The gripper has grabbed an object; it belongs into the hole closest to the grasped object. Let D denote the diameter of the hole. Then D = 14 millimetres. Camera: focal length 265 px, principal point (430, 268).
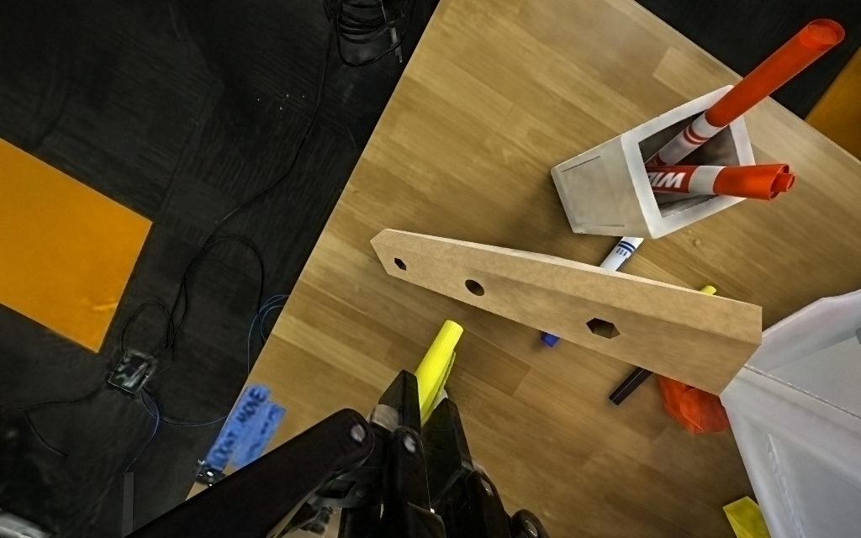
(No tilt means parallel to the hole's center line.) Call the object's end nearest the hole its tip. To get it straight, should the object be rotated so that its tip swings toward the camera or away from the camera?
Away from the camera

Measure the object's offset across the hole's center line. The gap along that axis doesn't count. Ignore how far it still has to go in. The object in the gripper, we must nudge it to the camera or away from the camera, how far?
Away from the camera, 6.5 mm.

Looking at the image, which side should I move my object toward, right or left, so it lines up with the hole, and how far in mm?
Left, 4.1 mm

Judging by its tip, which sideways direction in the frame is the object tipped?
Left
